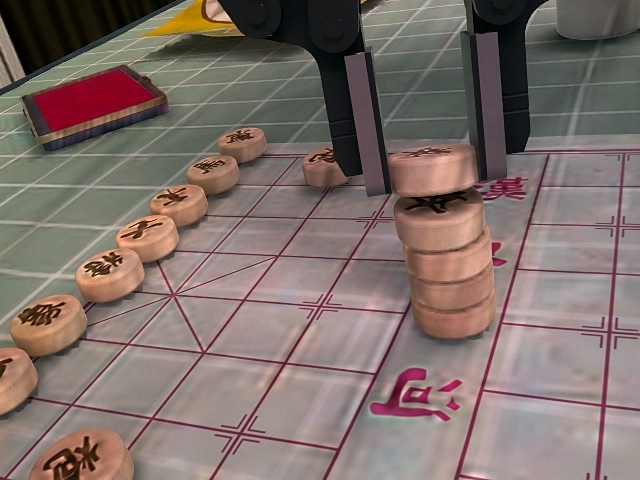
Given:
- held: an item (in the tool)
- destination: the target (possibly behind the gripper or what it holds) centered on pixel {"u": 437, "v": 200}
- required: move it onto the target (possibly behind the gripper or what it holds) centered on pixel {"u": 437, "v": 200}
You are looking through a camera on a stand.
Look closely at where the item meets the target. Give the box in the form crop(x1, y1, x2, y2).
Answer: crop(360, 120, 540, 300)
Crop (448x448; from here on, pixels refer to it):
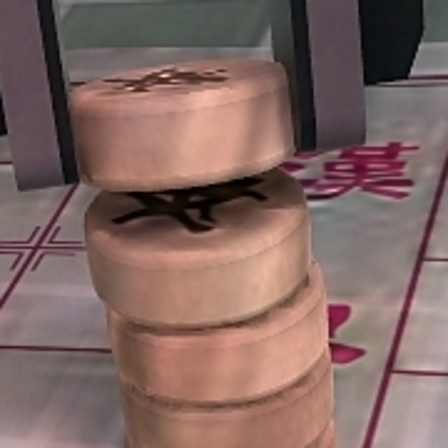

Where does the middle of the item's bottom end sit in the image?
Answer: x=185, y=166

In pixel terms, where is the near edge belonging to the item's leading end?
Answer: x=188, y=190

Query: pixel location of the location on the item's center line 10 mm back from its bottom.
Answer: x=174, y=78

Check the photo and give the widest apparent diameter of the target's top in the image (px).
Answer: 223 px

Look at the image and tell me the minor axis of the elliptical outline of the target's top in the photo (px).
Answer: 104 px

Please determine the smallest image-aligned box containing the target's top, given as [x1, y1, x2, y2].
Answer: [82, 149, 304, 256]

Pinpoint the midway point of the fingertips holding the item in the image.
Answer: x=176, y=86

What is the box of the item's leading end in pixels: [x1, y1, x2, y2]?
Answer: [73, 141, 299, 194]

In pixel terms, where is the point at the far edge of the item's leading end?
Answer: x=182, y=145

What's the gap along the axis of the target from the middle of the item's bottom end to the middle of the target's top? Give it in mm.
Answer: 4 mm

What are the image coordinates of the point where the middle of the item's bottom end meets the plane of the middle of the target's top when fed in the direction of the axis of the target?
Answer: x=189, y=201

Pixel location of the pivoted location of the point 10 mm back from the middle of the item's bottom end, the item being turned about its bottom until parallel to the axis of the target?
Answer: x=174, y=85

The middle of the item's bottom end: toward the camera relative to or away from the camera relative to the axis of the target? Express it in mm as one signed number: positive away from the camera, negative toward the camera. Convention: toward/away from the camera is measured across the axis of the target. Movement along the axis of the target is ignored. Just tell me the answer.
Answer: 0

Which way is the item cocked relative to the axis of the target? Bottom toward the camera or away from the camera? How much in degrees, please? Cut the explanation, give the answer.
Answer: toward, 15 deg
